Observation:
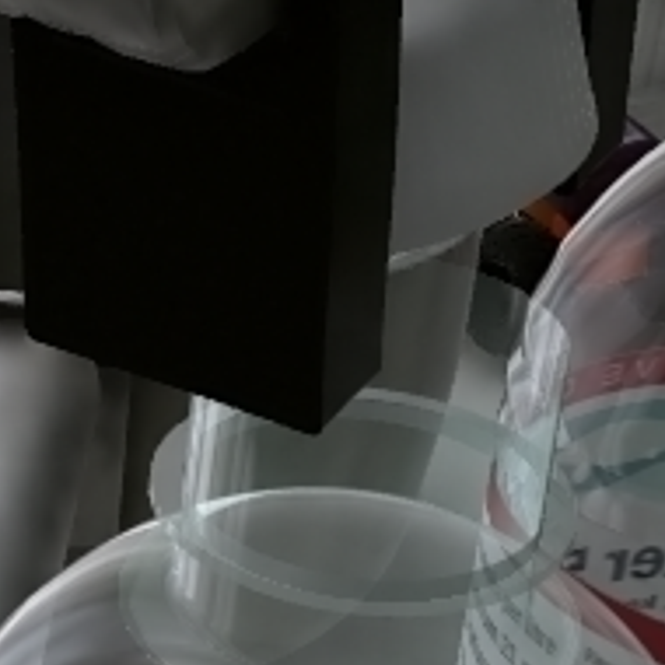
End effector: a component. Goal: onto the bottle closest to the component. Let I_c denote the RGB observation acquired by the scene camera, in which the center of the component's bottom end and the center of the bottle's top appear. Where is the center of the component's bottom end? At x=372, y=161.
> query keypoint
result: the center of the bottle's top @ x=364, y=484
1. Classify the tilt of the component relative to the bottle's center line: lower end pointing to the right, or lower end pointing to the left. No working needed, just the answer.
Right

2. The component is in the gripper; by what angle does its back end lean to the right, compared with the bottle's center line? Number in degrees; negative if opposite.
-17

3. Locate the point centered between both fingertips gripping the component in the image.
x=346, y=247

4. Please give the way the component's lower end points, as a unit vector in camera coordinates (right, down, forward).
[0.23, 0.80, 0.56]

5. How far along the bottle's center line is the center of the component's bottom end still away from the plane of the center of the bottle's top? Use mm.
22.6 mm

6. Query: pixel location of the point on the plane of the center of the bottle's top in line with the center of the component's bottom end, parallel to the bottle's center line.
x=332, y=480
